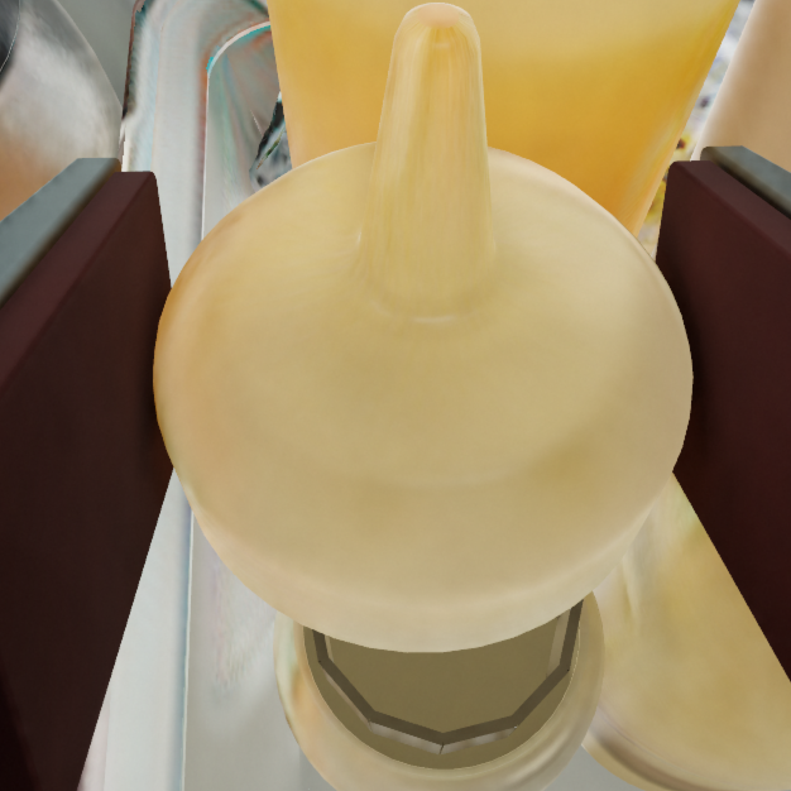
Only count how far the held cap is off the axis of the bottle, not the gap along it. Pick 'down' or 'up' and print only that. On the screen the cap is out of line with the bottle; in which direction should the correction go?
down

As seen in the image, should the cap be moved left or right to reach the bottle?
Right

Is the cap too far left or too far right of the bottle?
left

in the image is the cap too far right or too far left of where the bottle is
too far left

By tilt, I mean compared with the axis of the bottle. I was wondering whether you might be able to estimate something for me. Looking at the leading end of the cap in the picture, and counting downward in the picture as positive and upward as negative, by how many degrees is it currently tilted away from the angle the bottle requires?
+5°

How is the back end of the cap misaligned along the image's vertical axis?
Tilted up
